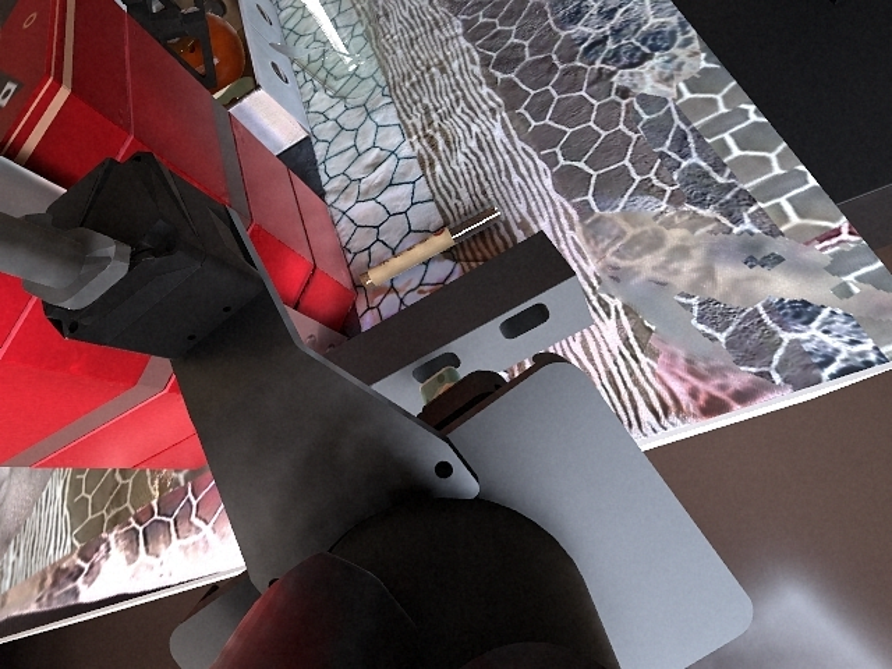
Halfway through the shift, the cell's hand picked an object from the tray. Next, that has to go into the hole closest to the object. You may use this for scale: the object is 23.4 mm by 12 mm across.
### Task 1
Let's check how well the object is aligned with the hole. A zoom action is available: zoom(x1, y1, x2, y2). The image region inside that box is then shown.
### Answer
zoom(350, 290, 490, 430)
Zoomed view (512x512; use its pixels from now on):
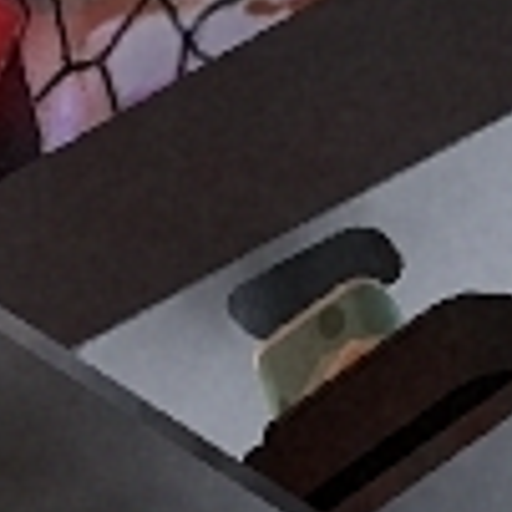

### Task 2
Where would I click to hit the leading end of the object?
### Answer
(324, 332)

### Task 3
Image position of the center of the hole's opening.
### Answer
(315, 285)

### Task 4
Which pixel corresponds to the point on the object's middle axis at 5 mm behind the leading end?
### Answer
(332, 352)

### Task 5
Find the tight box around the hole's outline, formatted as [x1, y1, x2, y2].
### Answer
[226, 226, 404, 341]

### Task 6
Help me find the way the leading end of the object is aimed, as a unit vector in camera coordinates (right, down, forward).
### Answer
[-0.24, -0.51, 0.83]

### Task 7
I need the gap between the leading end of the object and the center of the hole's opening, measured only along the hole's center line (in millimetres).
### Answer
13.6

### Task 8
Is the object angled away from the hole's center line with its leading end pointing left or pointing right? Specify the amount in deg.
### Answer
4° left

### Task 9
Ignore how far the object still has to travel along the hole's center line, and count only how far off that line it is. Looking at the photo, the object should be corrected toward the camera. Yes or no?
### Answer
No

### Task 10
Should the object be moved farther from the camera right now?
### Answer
Yes

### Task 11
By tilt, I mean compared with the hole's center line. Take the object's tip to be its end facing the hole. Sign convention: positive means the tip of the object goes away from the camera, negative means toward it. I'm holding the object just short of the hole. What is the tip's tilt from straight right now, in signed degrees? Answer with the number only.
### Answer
12

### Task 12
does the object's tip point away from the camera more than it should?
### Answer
yes

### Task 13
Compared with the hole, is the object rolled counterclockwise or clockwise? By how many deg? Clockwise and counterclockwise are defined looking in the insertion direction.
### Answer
4° counterclockwise

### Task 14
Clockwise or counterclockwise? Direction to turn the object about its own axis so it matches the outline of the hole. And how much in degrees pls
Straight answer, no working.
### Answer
4° clockwise

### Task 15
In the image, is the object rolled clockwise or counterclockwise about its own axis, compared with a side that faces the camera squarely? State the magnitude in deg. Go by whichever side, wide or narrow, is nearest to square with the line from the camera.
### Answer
19° counterclockwise
